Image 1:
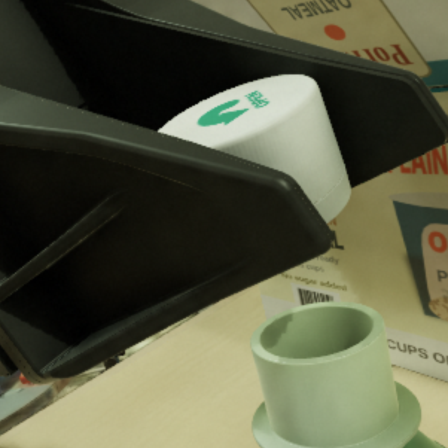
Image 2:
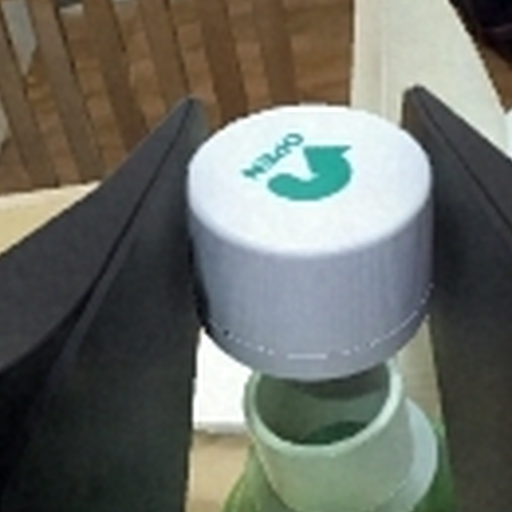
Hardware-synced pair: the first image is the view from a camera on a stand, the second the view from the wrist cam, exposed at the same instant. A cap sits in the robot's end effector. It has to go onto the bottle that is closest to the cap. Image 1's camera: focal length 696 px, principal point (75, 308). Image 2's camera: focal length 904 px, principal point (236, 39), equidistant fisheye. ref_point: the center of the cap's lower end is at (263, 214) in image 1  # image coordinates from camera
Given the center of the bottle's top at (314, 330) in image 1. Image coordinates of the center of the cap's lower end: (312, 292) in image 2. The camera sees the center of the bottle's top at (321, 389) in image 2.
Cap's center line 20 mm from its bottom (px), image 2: (308, 172)
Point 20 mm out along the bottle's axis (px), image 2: (297, 304)
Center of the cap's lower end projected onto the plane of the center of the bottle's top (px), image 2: (341, 404)
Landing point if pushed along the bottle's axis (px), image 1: (290, 334)

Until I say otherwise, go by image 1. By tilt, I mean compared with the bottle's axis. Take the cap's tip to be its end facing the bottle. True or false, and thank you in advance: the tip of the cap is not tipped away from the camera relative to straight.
False

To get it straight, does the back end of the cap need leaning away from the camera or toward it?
Away from the camera

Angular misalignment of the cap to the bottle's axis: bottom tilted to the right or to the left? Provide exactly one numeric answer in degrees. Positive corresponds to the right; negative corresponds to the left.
5

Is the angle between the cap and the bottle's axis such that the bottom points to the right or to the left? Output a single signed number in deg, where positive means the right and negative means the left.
5

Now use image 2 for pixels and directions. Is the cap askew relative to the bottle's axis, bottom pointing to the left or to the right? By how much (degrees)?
Left, 9 degrees

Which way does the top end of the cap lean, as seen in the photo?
Right

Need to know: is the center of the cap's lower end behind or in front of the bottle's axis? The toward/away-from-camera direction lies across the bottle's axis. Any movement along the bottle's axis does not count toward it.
In front
